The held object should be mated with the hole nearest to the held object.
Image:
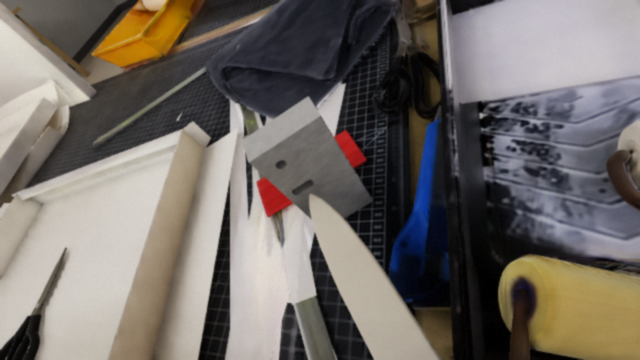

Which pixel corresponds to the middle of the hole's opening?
[303, 187]
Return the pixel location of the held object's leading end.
[310, 194]
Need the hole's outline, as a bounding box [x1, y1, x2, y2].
[291, 179, 314, 195]
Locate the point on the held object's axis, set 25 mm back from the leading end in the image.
[327, 223]
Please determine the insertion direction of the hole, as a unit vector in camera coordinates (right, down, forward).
[-0.34, -0.69, 0.64]
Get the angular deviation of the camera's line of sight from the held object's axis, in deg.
53
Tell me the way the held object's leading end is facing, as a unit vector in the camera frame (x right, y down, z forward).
[-0.41, -0.66, 0.63]
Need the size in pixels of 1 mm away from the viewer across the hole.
1.0
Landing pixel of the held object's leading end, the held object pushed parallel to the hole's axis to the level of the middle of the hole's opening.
[308, 189]
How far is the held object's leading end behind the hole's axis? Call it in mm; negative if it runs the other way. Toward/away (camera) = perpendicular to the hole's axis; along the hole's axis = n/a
4
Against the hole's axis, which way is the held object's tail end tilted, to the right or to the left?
right
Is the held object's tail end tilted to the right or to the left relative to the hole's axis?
right
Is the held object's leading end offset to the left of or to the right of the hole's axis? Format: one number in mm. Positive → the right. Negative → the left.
3
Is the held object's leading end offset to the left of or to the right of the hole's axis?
right
